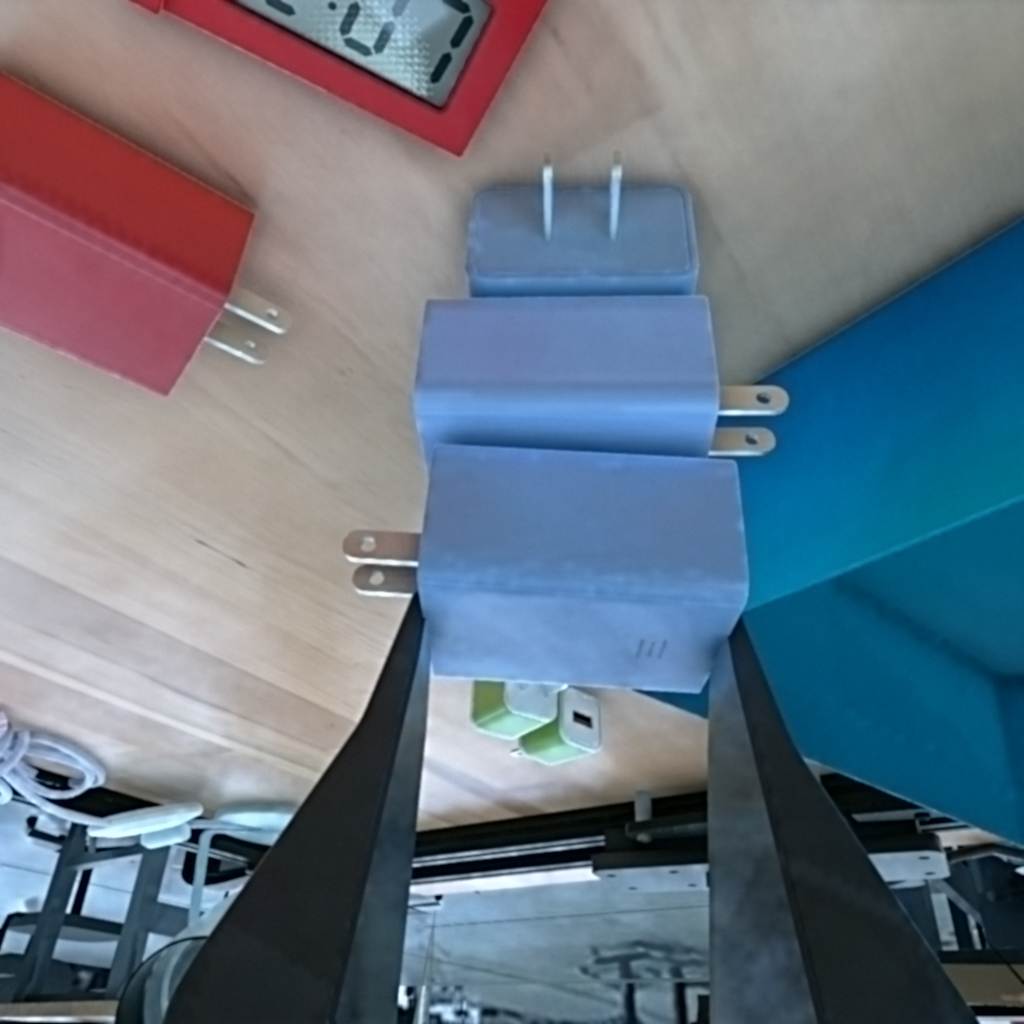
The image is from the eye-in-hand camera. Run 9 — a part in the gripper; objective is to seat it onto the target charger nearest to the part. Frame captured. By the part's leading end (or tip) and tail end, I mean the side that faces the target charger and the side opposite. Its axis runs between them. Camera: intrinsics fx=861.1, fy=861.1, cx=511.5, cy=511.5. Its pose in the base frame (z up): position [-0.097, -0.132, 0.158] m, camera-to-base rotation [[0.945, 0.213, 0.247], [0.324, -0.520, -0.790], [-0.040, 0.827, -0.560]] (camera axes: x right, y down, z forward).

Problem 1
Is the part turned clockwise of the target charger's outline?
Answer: Yes.

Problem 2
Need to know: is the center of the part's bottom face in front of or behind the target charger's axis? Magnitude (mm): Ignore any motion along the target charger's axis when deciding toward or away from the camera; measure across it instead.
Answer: 7 mm behind

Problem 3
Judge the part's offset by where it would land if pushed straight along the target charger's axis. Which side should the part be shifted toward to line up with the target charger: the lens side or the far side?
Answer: the lens side

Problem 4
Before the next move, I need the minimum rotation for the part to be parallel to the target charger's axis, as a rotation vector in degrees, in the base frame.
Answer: [-1, 1, 0]

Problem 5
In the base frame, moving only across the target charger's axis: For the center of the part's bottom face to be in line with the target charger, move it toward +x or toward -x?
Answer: -x

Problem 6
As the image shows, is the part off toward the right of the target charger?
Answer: Yes

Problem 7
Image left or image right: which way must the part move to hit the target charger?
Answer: Image left

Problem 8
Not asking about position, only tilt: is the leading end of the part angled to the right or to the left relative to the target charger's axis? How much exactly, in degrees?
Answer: 1° right

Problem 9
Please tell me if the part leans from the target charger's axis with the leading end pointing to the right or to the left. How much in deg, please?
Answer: 1° right

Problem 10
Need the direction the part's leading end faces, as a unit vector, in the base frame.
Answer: [0.01, 0.02, -1.00]

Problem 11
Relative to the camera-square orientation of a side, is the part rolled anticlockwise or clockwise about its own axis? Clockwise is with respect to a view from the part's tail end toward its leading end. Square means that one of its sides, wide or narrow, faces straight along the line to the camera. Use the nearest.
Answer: clockwise

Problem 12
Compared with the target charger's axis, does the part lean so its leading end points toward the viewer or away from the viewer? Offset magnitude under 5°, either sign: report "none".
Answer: none

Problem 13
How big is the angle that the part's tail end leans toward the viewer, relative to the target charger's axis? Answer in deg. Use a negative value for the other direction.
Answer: -1
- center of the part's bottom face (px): x=575, y=512
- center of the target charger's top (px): x=564, y=478
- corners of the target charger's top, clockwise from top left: x=410, y=406, x=721, y=406, x=691, y=538, x=439, y=536
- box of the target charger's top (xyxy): [410, 406, 721, 538]
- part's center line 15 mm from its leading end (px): x=574, y=577
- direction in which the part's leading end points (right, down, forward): [0.06, -0.83, 0.55]
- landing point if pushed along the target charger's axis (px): x=575, y=500
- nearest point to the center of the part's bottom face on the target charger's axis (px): x=564, y=490
